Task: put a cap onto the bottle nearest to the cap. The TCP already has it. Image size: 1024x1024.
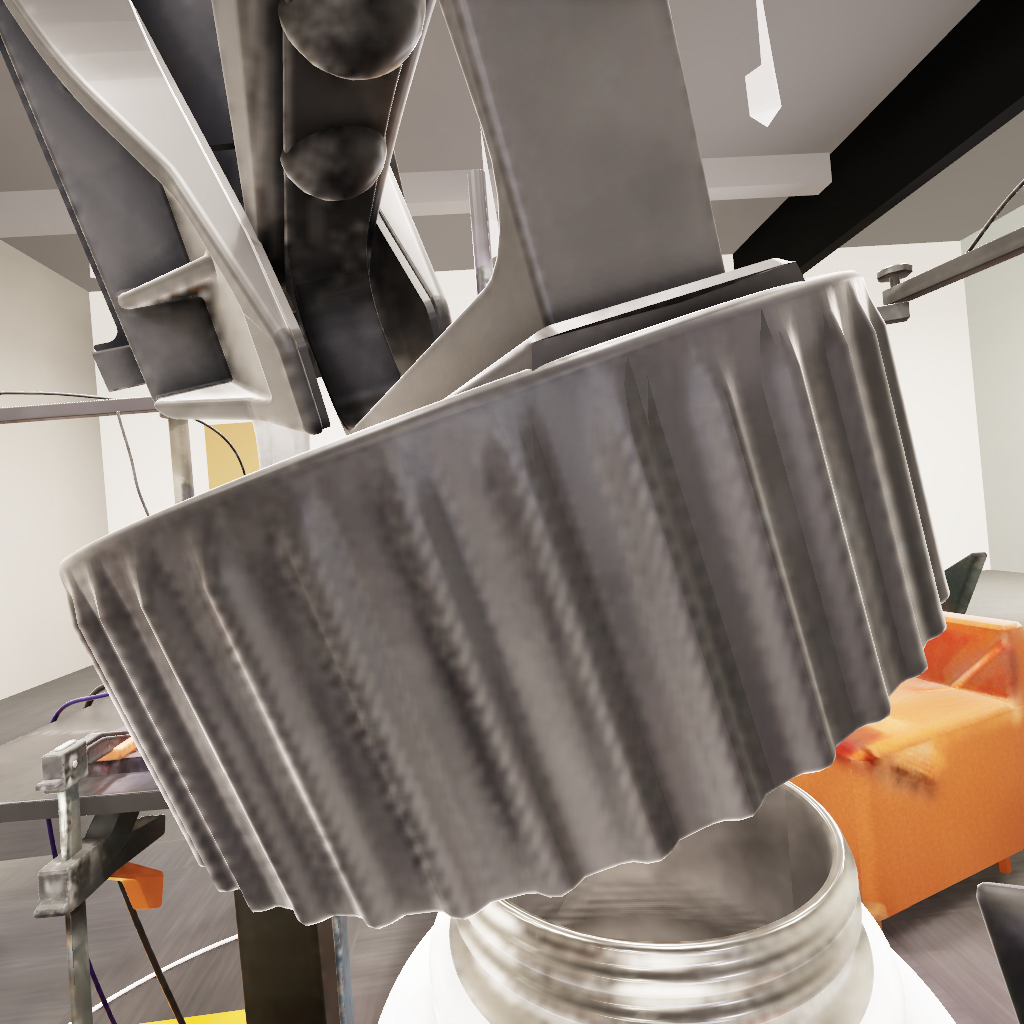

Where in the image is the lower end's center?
x=547, y=636
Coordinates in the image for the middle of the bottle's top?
x=638, y=814
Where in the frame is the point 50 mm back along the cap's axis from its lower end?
x=366, y=148
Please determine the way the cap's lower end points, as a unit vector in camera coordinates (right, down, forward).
[0.34, 0.93, 0.12]
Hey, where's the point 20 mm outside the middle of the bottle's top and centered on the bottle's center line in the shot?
x=628, y=686
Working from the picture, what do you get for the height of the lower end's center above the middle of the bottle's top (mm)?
35.4 mm
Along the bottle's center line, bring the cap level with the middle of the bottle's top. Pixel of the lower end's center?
x=573, y=981
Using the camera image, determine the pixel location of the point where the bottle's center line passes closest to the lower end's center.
x=620, y=588
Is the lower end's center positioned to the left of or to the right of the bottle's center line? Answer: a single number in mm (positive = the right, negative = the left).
-9.5
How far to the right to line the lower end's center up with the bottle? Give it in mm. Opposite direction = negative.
9.5
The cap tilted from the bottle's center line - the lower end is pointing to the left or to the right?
Right
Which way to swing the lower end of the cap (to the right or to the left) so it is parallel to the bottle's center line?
Left
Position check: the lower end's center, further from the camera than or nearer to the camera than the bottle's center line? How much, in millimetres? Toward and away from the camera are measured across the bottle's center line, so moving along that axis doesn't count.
Nearer, 33.2 mm
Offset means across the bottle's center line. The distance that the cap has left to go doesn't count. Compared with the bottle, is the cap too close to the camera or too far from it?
Too close
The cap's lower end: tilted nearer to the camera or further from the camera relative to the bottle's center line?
Further
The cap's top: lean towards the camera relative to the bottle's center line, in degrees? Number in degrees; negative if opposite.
10
